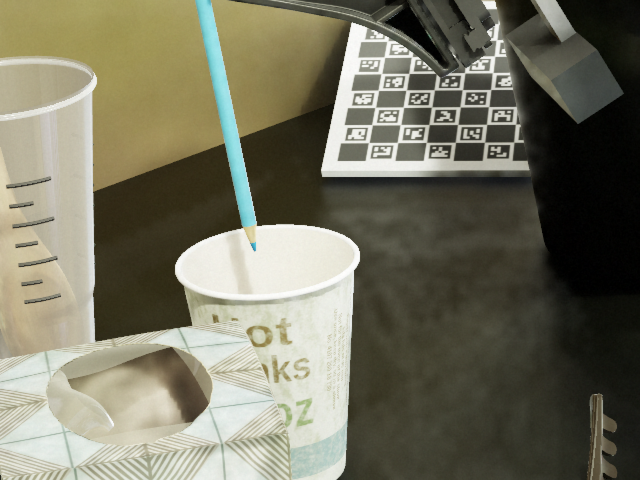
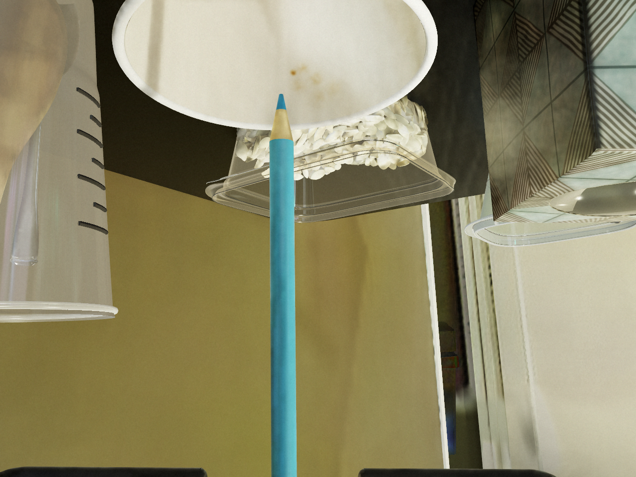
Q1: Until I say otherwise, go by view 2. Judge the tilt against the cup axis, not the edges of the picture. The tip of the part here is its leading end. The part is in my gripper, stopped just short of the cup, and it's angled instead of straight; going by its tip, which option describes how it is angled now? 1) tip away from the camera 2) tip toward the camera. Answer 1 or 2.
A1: 2

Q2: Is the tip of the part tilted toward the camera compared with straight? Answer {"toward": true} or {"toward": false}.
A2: {"toward": true}

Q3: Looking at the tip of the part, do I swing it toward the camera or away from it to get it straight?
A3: Away

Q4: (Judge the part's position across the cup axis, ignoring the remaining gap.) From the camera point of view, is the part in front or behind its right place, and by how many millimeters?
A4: Behind, 5.6 mm

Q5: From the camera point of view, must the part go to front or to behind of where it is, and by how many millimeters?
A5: To front, 5.6 mm

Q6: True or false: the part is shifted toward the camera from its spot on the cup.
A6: False
